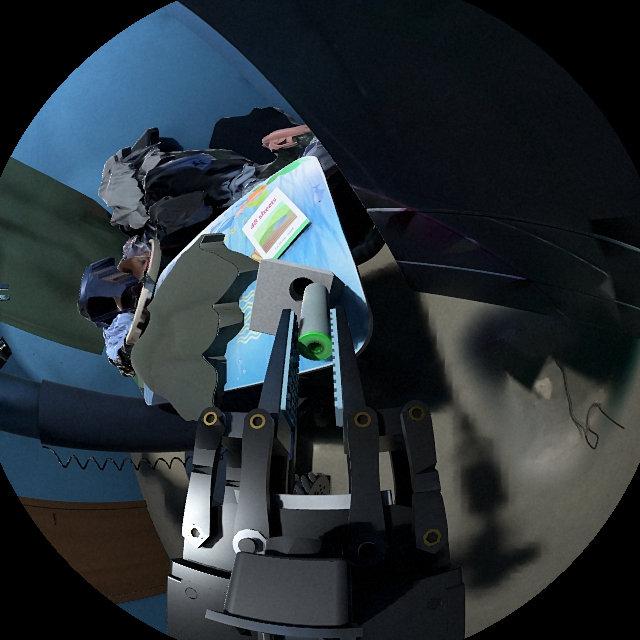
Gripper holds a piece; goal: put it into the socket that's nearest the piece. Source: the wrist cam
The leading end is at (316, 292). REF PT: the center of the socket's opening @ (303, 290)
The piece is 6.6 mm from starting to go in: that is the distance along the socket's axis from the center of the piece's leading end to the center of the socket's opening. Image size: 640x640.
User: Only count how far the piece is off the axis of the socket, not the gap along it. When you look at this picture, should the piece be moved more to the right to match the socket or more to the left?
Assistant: left
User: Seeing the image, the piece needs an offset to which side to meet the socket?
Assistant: The left
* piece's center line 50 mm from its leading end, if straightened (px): (316, 306)
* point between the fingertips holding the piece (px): (314, 326)
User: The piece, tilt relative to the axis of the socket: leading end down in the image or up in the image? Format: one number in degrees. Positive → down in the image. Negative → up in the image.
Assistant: -16
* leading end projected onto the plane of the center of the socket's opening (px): (316, 291)
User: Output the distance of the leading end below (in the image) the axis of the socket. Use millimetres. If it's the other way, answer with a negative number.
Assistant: 1
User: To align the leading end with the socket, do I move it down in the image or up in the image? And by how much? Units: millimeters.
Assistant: up, 1 mm
